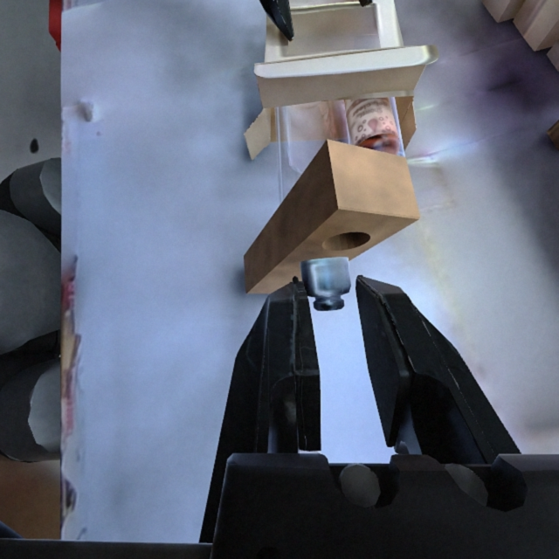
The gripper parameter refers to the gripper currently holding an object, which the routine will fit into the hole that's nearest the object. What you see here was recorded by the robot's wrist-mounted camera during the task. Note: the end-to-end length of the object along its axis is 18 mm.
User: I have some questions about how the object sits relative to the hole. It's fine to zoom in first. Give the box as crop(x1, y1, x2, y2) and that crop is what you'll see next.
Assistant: crop(220, 170, 410, 360)
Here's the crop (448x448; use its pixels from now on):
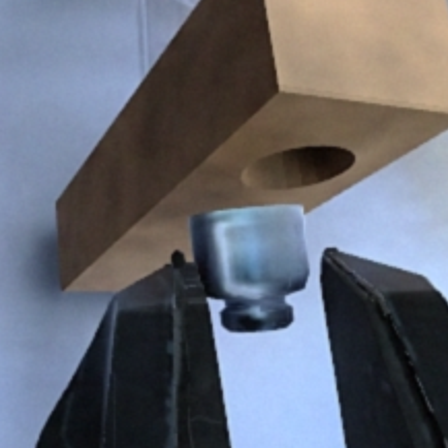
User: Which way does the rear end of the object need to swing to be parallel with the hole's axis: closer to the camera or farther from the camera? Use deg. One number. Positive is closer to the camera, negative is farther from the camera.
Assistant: 14
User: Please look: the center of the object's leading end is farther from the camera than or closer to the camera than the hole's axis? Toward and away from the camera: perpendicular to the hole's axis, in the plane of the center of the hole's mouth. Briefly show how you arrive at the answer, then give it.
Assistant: Leading end at (244, 211), hole at (297, 169)
Gap along the axis ≈ 7.0 mm
Pushed straight in, it lands at (238, 169)
Its miss has a component of 9.9 px closer to the camera
Scale that way ≈ 2.35 px/mm
Offset = 9.9 / 2.35 = 4.2 mm
=> closer
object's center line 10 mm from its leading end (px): (251, 275)
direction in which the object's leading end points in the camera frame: [-0.10, -0.99, 0.02]
